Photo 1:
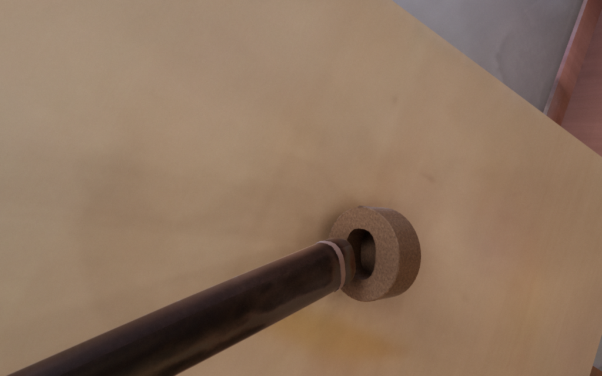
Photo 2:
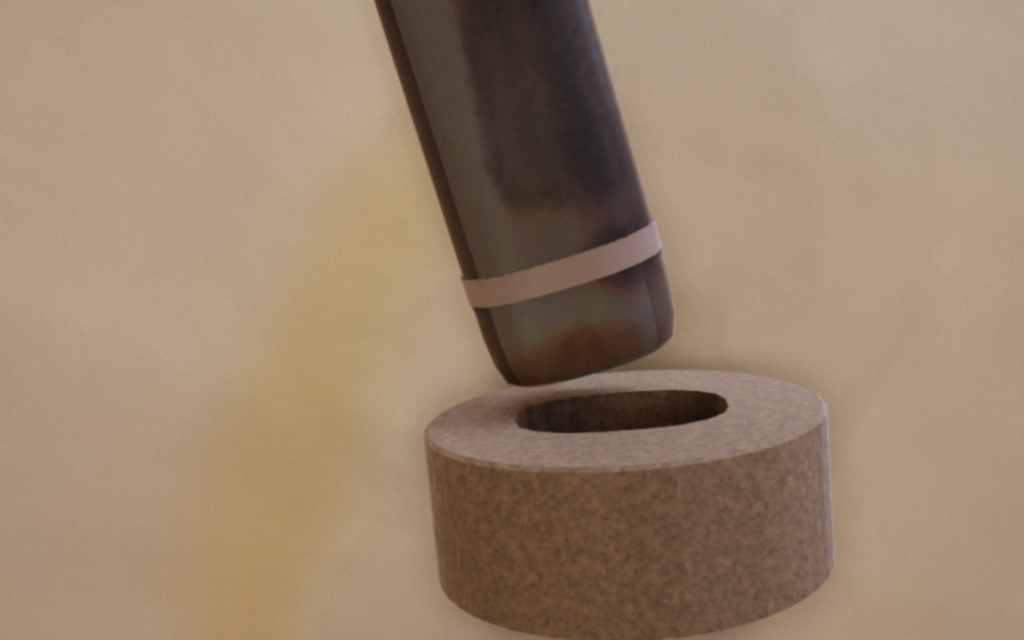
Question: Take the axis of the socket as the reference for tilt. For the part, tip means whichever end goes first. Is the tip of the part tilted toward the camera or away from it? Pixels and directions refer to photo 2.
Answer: away

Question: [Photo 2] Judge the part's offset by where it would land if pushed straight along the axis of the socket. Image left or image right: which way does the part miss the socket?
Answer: Image left

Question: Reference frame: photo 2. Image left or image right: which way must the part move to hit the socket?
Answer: Image right

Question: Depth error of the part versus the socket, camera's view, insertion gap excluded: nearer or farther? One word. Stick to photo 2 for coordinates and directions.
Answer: farther

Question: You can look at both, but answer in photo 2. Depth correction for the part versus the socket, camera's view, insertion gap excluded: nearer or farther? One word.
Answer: nearer

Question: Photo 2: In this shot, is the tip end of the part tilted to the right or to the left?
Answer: It's tilted to the right.

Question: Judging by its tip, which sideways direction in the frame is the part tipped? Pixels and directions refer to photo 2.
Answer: Right
